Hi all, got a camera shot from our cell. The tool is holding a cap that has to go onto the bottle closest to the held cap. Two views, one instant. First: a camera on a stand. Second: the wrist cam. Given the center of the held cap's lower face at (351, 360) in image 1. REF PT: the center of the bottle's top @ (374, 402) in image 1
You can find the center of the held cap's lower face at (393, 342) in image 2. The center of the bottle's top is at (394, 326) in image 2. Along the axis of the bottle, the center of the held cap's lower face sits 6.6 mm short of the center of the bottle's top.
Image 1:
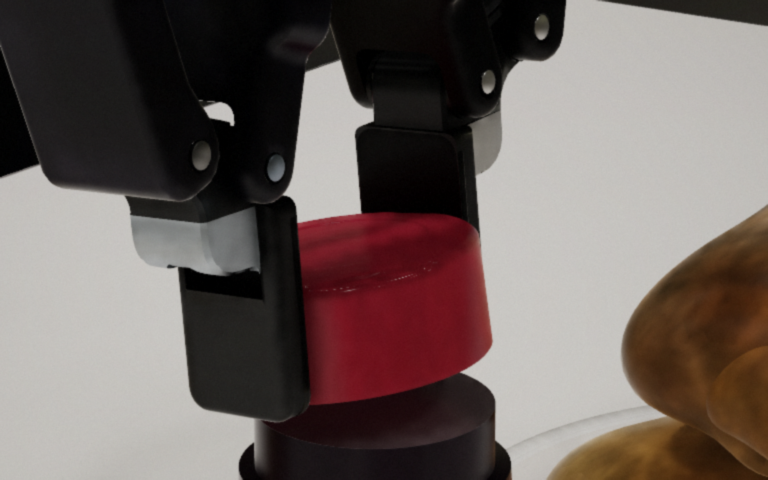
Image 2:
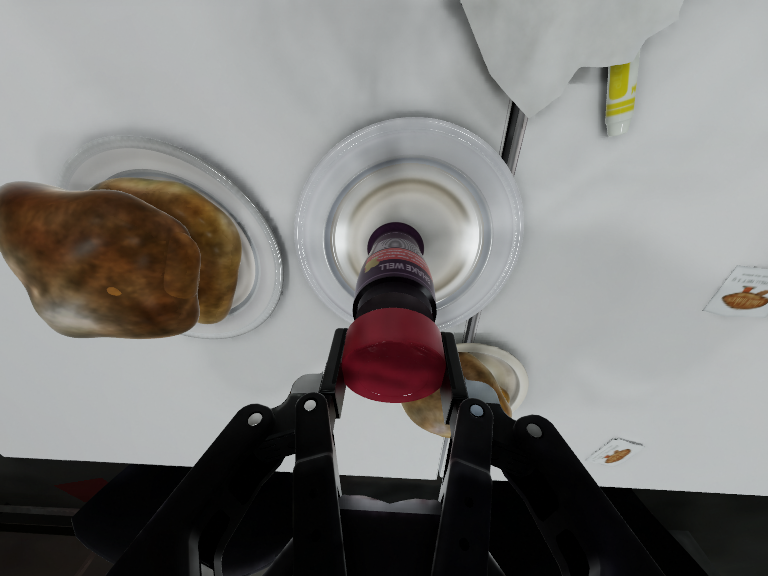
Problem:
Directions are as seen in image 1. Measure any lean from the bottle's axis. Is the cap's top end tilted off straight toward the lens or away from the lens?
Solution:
Away from the lens, 5 degrees.
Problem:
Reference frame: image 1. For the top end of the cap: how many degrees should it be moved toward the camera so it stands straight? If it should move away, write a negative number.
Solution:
+5°
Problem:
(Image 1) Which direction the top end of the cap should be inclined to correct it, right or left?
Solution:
It should be inclined to the right.
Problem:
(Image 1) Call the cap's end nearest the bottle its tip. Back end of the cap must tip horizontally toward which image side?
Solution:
Right
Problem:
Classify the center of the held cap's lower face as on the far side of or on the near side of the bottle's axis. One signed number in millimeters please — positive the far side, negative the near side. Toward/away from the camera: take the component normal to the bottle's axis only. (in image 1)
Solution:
3.2
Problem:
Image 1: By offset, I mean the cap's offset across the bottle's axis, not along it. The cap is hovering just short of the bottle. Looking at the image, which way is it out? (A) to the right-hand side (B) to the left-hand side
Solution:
B
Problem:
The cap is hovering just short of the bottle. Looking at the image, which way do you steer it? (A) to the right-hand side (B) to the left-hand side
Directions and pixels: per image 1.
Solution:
A
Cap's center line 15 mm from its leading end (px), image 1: (339, 277)
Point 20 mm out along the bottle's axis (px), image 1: (373, 293)
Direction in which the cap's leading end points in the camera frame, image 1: [0.13, 0.96, 0.24]
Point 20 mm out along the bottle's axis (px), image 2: (393, 353)
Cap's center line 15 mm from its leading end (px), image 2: (393, 366)
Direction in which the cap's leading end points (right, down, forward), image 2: [0.03, -0.63, 0.78]
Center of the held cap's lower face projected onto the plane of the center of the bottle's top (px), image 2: (393, 333)
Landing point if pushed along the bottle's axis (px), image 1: (351, 395)
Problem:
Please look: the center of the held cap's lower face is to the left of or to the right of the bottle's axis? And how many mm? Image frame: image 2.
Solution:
0.3 mm left
